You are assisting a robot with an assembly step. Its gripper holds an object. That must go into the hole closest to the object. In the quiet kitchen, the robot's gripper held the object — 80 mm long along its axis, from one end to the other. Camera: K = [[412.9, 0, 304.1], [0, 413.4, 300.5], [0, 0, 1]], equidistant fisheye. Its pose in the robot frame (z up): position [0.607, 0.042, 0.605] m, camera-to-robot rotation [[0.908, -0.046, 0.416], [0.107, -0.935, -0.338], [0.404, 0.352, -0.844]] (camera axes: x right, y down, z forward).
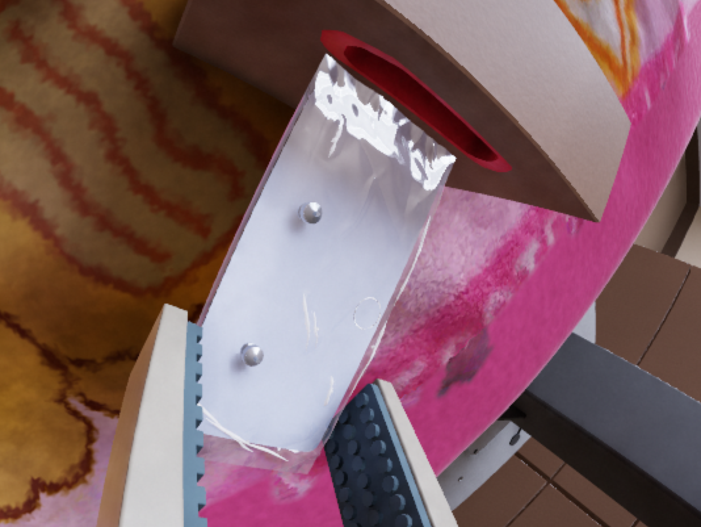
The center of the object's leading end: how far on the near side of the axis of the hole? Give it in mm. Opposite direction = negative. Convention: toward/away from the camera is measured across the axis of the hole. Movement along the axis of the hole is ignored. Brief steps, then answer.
Leading end at (398, 108), hole at (429, 108)
Gap along the axis ≈ 1.2 mm
Pushed straight in, it lands at (400, 103)
Its miss has a component of 7.9 px to the far side
Scale that way ≈ 1.77 px/mm
Offset = 7.9 / 1.77 = 4.5 mm
Answer: -4.5
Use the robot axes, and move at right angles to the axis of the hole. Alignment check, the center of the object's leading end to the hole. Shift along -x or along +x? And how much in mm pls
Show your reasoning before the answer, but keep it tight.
Move right ≈ 5.6 mm, along [0.78, -0.30, 0.55]
Move to the far side ≈ -4.5 mm, along [0.51, -0.20, -0.84]
x: 5.6 × 0.78 + -4.5 × 0.51 = 2.1 mm
Answer: 2.1 mm +x
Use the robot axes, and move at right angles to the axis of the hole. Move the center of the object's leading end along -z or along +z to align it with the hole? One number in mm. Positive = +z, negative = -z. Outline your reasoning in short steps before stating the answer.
Move right ≈ 5.6 mm, along [0.78, -0.30, 0.55]
Move to the far side ≈ -4.5 mm, along [0.51, -0.20, -0.84]
z: 5.6 × 0.55 + -4.5 × -0.84 = 6.9 mm
Answer: 6.9
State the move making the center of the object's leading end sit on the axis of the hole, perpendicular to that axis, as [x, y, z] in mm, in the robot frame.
[2.0, -0.8, 6.8]
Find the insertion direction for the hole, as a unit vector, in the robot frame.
[0.36, 0.93, 0.00]
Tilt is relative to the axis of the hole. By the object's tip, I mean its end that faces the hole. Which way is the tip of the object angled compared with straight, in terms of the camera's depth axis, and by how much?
Away from the camera, 6°
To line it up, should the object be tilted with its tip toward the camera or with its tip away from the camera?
Tilt it 6° with its tip toward the camera.
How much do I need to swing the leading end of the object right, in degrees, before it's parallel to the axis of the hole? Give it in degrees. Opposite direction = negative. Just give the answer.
1
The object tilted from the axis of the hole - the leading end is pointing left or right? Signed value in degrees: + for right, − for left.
-1
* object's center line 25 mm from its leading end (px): (348, 216)
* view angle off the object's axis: 64 degrees
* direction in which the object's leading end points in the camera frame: [0.42, -0.90, -0.07]
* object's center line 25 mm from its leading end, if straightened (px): (346, 217)
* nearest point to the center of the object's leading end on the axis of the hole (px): (427, 113)
